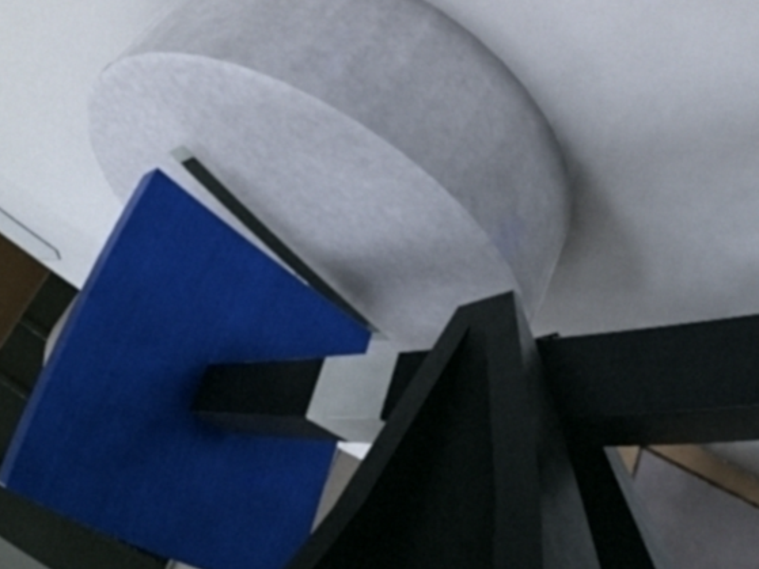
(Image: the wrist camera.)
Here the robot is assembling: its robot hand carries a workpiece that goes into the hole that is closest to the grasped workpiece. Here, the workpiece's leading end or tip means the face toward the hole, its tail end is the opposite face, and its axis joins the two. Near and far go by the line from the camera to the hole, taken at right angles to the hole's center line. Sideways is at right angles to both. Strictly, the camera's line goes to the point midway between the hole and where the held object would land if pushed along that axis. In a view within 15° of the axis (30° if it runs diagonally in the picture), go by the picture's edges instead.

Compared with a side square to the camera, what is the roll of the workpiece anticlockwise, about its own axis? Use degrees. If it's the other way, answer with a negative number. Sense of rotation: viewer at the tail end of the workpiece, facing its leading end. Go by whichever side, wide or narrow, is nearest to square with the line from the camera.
-29

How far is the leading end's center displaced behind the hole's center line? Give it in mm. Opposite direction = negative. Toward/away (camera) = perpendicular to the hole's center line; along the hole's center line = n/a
-13.3

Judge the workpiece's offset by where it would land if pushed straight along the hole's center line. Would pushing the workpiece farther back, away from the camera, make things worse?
No

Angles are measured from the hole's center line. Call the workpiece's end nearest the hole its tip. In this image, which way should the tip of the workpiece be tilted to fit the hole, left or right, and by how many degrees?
Right, 7 degrees
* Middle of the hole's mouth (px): (285, 254)
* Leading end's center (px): (265, 261)
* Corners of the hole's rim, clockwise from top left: (179, 162), (194, 156), (381, 332), (362, 332)
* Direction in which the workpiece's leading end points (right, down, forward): [0.20, -0.81, 0.55]
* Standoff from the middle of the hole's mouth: 10.2 mm
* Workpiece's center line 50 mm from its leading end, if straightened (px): (165, 434)
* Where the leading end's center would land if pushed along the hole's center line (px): (285, 230)
